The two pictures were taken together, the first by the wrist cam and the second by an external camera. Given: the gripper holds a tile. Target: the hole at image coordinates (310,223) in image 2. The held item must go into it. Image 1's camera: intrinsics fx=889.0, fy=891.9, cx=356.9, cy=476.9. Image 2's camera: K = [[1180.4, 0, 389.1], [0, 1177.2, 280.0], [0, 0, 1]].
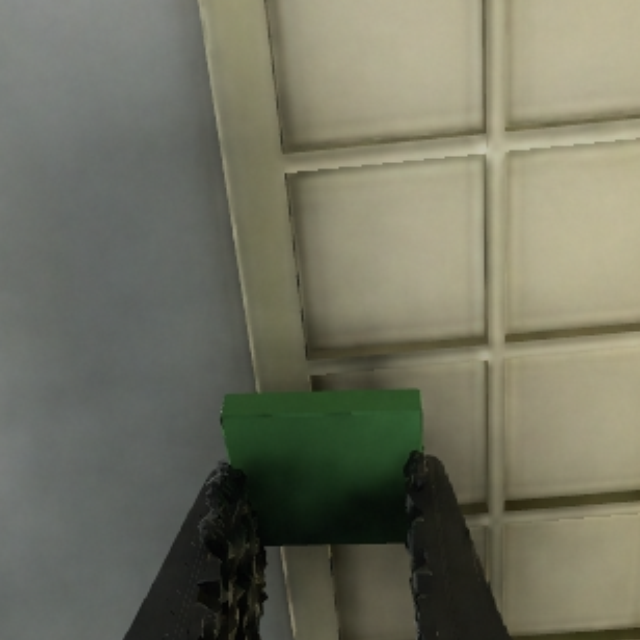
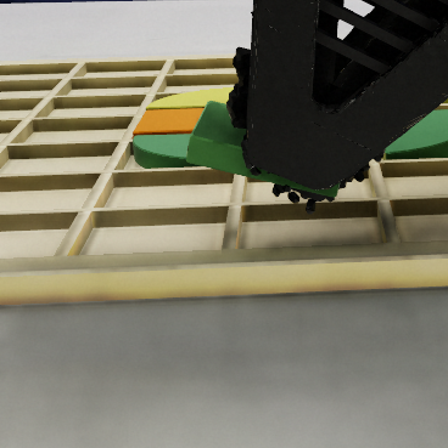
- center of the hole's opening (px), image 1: (402, 447)
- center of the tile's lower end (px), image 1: (328, 460)
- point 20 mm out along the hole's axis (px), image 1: (408, 515)
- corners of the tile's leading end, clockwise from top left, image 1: (222, 392), (421, 386), (420, 519), (249, 523)
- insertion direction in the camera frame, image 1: [0.00, -0.50, 0.87]
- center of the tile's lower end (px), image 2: (266, 159)
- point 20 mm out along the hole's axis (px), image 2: (305, 120)
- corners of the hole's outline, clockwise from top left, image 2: (240, 205), (378, 200), (387, 243), (233, 249)
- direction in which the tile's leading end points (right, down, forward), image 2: [-0.25, 0.90, 0.35]
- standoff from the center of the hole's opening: 15.5 mm
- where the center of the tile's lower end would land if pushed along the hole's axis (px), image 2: (271, 242)
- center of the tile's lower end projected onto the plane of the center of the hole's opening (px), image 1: (331, 412)
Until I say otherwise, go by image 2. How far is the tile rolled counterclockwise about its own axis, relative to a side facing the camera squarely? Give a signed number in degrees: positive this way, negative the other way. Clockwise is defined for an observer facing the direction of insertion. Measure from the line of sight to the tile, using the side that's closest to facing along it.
0
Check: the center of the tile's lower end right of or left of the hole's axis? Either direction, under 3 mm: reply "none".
left
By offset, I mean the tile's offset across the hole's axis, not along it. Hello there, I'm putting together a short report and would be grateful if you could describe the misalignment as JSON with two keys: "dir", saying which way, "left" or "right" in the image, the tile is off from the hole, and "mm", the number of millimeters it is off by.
{"dir": "left", "mm": 7.4}
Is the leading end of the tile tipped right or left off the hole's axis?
left
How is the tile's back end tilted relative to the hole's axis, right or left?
right
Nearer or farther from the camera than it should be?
nearer
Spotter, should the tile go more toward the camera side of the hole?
No
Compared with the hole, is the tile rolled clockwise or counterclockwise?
clockwise
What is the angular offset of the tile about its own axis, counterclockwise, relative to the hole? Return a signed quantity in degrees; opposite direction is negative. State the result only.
-2
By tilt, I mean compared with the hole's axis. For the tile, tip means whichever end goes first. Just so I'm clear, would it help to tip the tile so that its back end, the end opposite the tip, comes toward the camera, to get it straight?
No
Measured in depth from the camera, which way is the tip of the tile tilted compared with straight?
Away from the camera
